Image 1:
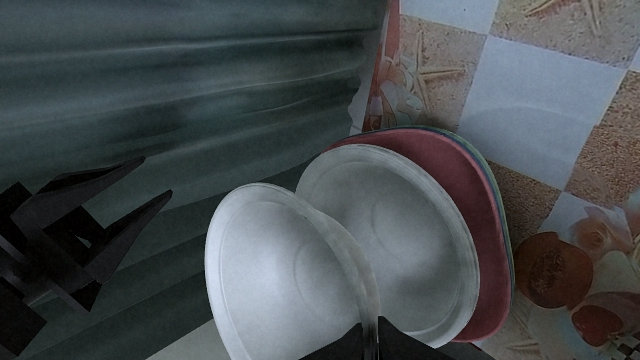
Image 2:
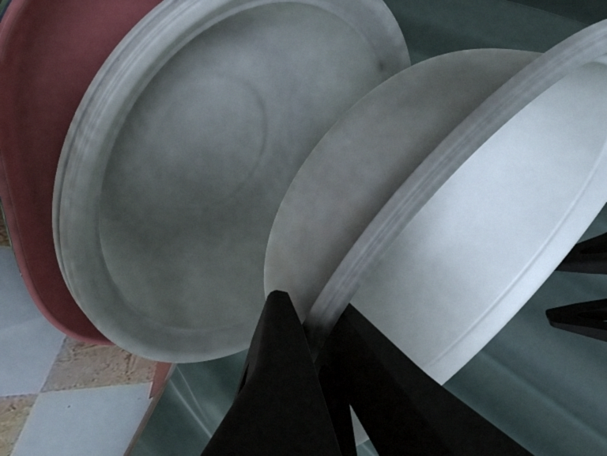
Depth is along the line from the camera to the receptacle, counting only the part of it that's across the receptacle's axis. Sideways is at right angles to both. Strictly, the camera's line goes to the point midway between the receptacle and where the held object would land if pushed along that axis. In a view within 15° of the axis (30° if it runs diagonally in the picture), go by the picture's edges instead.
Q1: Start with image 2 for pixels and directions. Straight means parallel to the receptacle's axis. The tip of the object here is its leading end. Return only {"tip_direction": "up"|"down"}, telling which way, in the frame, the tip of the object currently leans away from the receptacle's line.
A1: {"tip_direction": "up"}

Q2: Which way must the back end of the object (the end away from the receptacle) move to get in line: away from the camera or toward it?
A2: Toward it

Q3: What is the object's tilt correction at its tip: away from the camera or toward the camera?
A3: The tip needs 3.5° away from the camera.

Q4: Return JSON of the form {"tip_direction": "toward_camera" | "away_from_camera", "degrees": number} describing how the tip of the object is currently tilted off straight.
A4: {"tip_direction": "toward_camera", "degrees": 3.5}

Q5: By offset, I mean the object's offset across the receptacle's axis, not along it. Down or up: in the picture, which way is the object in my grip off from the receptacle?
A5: up

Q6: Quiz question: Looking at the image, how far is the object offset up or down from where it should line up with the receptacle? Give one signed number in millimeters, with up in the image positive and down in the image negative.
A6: +17.2 mm

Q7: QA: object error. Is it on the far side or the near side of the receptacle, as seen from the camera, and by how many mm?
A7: Far side, 7.2 mm
